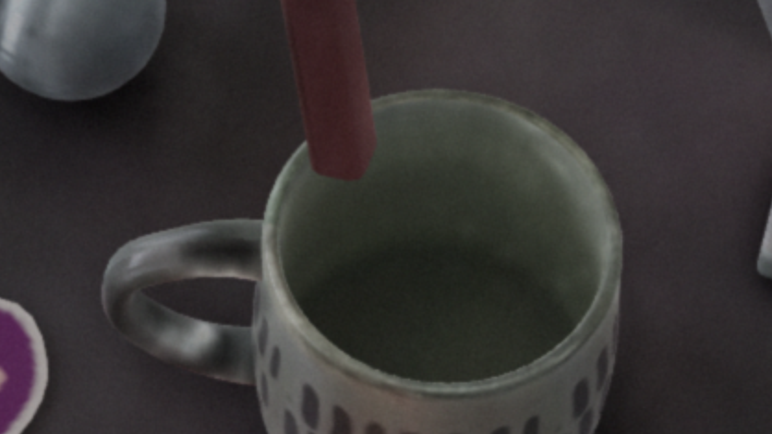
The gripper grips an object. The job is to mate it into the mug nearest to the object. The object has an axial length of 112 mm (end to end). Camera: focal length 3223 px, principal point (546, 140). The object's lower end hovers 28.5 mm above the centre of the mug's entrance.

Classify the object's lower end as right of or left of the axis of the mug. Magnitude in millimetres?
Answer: 27.4 mm left

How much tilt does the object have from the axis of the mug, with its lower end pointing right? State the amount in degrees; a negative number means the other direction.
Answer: 7.2

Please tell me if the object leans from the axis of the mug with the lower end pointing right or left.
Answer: right

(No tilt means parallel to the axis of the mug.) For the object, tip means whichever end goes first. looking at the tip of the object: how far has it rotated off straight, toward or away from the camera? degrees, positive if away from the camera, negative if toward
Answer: -2.5°

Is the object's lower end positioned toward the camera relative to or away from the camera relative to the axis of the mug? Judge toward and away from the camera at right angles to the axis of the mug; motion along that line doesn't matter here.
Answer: away
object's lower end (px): (344, 152)
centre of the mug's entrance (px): (443, 237)
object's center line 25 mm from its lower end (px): (334, 94)
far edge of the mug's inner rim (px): (451, 99)
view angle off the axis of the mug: 31.3 degrees
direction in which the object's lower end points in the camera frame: [0.05, 0.58, 0.81]
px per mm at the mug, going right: 3.8
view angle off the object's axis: 36.0 degrees
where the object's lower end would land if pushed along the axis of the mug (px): (341, 210)
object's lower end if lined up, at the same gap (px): (449, 179)
